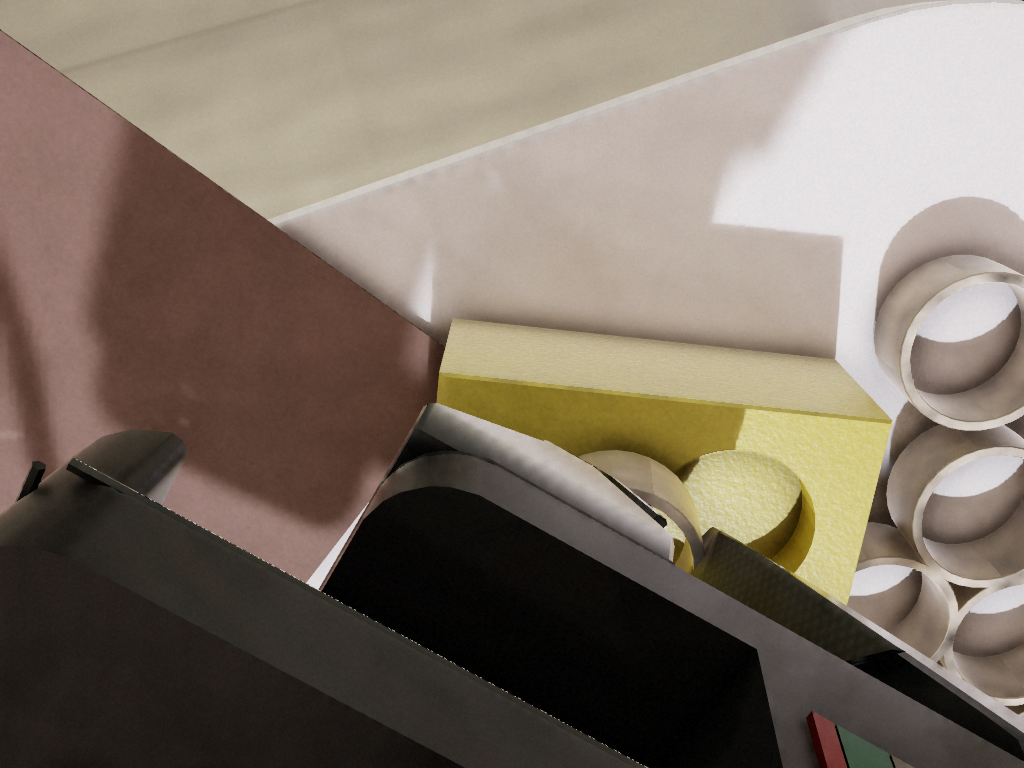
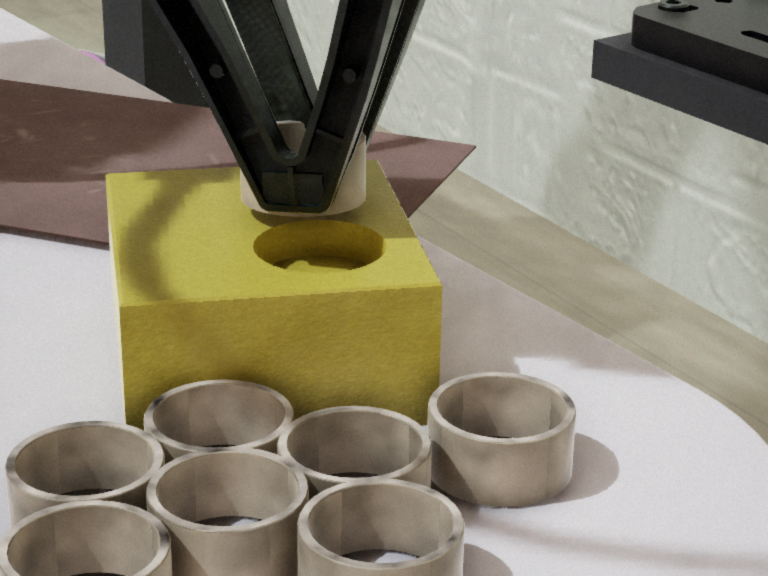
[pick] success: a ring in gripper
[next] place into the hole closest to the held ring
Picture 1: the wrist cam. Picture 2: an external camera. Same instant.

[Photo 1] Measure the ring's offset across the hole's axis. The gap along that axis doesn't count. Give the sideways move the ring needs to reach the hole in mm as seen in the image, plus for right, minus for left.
+17 mm
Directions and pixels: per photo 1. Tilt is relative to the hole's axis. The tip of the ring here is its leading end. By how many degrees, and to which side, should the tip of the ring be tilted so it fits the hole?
3.7° to the left
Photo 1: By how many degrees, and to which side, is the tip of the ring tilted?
3.7° to the right
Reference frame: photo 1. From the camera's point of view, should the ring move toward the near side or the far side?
Toward the far side.
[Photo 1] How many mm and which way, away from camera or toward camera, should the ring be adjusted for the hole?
7 mm away from the camera.
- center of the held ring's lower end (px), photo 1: (612, 528)
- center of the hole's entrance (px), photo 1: (729, 528)
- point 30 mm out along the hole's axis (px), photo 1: (774, 637)
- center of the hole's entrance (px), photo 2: (319, 245)
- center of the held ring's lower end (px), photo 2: (303, 197)
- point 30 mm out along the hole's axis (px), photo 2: (319, 99)
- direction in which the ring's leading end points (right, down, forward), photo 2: [-0.01, 0.94, 0.35]
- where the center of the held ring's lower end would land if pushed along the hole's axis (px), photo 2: (303, 210)
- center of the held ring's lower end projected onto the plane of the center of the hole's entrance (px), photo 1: (611, 520)
